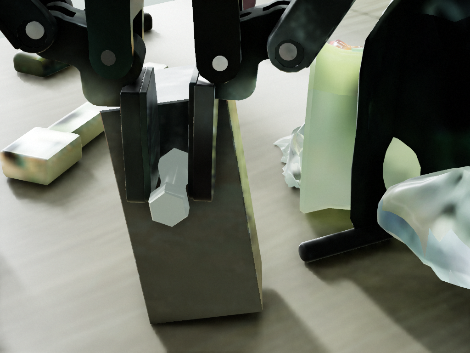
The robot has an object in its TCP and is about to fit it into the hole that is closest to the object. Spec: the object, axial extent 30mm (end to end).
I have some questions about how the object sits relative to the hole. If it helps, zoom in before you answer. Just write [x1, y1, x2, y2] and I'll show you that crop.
[110, 140, 220, 250]
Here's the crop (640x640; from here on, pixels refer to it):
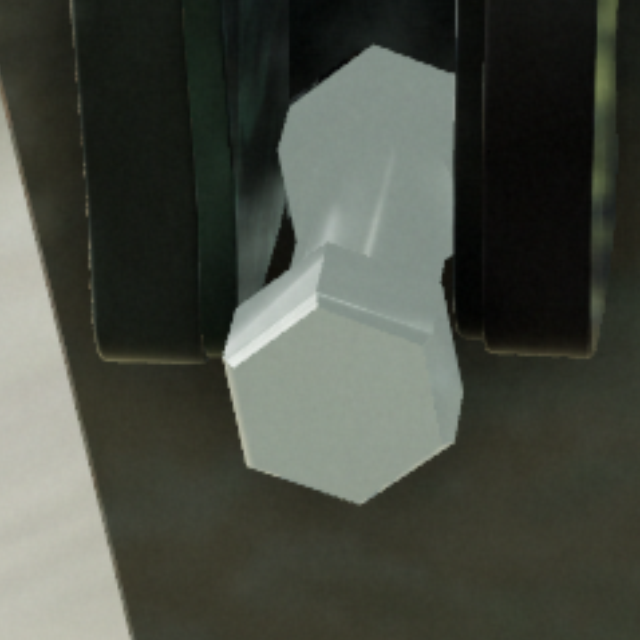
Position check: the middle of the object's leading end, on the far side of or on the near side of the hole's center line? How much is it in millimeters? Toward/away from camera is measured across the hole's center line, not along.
near side, 1.9 mm
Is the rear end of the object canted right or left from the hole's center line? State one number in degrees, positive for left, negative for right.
1
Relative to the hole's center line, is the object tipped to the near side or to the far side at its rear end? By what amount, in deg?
near side, 1°
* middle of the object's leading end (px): x=394, y=140
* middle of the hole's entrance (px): x=379, y=156
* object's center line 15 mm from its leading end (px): x=367, y=267
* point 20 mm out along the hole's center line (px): x=347, y=334
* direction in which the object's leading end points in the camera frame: [0.03, -0.44, 0.90]
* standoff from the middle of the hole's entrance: 1.5 mm
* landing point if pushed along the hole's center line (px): x=396, y=128
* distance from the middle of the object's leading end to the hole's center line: 2.0 mm
